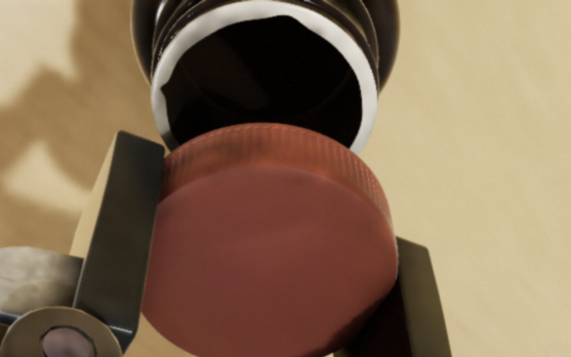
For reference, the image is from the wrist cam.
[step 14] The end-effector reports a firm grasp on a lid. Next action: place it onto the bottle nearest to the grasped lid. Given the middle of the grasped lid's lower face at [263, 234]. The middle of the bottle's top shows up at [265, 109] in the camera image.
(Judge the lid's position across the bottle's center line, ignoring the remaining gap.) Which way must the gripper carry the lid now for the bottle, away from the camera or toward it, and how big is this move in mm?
Toward the camera, 17 mm.
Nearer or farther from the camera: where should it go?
nearer
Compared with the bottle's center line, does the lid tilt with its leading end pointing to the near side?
No
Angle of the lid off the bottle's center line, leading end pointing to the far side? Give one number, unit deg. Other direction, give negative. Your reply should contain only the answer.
3.4
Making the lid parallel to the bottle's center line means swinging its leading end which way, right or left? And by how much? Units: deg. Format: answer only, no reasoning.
1.5 degrees right
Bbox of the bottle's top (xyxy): [149, 1, 376, 197]
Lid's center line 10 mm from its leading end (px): [264, 275]
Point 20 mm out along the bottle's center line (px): [262, 189]
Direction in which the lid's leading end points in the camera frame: [-0.07, -0.63, 0.78]
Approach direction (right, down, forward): [-0.04, -0.67, 0.74]
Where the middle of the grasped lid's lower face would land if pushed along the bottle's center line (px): [264, 196]
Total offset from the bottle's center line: 17 mm
